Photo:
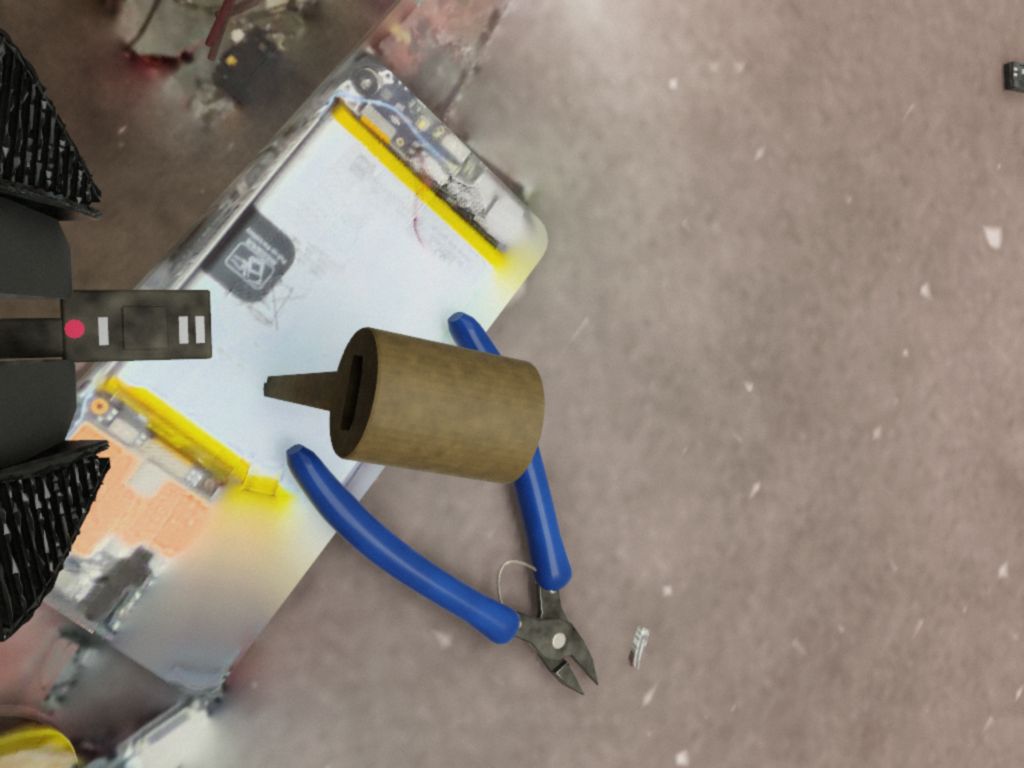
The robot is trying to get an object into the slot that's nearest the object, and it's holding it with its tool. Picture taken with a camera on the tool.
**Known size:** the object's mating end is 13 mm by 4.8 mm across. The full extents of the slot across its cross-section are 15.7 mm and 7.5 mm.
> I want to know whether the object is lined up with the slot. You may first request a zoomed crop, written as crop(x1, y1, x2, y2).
crop(0, 0, 630, 630)
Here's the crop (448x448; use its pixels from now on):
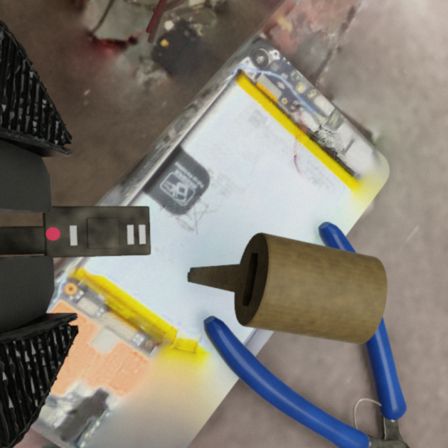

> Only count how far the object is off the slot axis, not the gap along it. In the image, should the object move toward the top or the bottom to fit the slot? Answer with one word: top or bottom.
bottom

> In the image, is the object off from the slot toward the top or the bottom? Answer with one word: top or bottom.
top

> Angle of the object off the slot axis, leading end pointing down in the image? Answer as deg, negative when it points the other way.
-13

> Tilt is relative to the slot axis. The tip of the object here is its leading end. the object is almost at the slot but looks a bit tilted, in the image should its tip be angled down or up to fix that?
its tip should be angled down.

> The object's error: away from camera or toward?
Toward the camera.

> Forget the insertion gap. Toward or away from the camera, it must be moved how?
Away from the camera

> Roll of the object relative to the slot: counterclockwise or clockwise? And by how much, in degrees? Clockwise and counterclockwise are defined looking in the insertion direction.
2 degrees clockwise

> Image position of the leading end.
(149, 230)

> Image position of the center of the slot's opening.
(250, 279)

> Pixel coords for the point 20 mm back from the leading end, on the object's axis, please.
(69, 231)

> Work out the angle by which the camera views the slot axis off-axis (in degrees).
71

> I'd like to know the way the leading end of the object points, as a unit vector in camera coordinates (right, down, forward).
[0.90, -0.04, 0.44]

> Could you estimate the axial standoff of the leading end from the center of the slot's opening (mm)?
31

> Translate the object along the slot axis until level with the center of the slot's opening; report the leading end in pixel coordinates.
(258, 252)

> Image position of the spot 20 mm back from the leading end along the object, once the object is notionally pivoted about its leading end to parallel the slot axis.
(70, 214)
